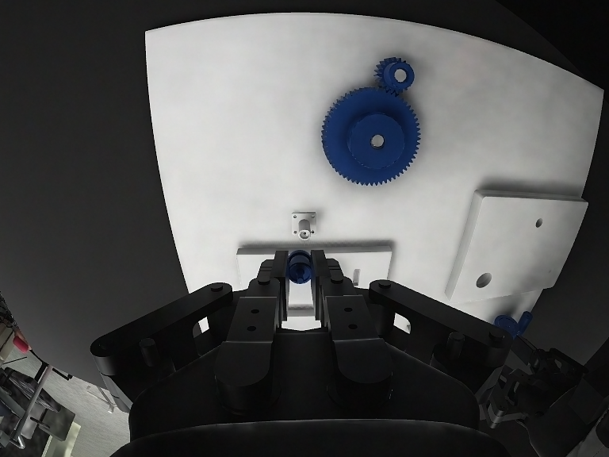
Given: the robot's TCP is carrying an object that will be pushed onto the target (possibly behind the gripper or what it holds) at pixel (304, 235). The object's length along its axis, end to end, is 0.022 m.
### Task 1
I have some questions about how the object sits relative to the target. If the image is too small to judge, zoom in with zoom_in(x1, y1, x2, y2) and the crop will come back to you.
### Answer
zoom_in(230, 210, 340, 320)
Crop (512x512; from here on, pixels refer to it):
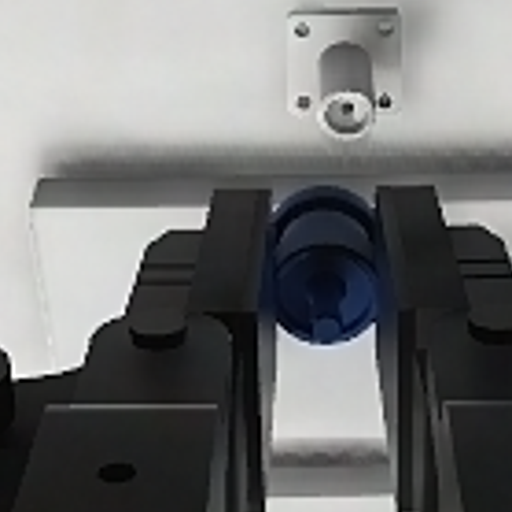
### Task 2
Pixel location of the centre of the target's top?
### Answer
(347, 115)
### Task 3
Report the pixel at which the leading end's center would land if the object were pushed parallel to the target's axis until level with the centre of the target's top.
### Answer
(321, 121)
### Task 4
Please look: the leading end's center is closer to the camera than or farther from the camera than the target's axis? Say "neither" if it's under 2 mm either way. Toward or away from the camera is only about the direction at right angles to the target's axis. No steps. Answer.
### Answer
neither
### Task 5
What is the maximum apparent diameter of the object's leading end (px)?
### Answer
116 px
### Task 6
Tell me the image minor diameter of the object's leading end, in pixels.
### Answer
104 px
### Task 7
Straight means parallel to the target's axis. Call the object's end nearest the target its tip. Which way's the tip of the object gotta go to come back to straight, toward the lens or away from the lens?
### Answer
Toward
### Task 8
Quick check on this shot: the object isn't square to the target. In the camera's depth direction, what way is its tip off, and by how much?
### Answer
Away from the camera, 9°
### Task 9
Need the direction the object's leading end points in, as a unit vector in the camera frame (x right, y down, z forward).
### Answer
[-0.02, -0.35, 0.94]
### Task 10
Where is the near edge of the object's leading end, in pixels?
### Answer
(321, 183)
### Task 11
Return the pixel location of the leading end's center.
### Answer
(324, 236)
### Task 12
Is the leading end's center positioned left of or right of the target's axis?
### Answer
left
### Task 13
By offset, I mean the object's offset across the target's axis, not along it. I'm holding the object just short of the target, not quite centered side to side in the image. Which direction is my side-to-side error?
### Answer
Leftward.
